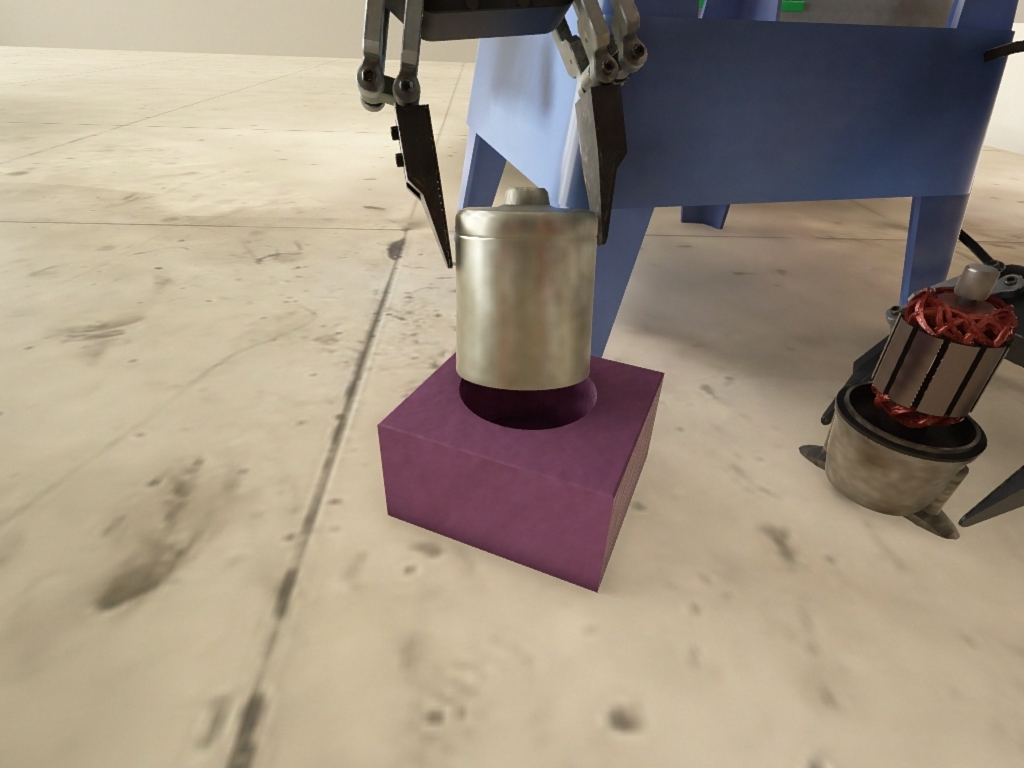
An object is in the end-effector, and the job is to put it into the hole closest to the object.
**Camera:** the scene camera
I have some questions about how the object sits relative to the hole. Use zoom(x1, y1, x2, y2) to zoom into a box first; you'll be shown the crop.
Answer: zoom(310, 70, 690, 450)
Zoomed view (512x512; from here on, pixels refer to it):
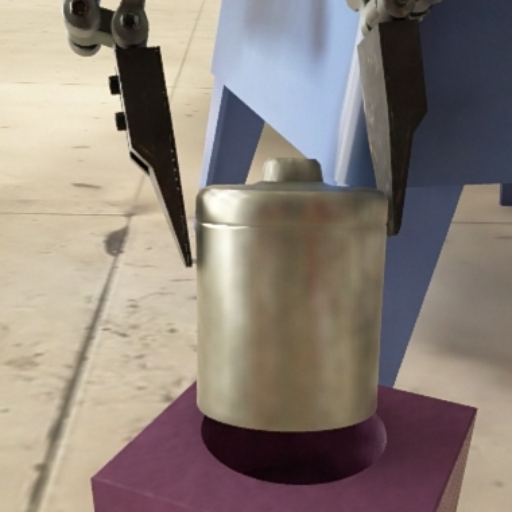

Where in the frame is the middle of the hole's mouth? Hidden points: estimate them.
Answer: (293, 428)

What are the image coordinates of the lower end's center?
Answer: (286, 403)

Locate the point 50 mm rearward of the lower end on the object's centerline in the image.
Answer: (290, 248)

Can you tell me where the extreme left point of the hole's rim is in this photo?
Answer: (201, 423)

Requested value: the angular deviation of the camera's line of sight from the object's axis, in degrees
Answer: 74°

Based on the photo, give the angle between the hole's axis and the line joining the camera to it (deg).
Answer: 57°

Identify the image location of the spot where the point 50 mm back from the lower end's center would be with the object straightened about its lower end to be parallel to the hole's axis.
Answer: (294, 258)

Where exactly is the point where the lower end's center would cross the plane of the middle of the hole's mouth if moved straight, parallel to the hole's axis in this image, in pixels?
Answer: (285, 427)

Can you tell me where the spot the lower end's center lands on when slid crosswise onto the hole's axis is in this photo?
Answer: (295, 404)

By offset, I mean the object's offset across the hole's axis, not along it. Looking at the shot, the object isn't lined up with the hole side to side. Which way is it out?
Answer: Left

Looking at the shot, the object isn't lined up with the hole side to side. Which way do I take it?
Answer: Right

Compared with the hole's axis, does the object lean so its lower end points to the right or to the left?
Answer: Right

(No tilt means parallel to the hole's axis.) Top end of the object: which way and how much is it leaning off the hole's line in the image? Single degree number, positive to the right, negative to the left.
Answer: -2°

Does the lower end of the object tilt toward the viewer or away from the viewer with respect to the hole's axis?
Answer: Toward

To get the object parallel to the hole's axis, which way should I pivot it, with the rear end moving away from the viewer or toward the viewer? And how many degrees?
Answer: Toward, 15°

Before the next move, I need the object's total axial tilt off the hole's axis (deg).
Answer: 15°
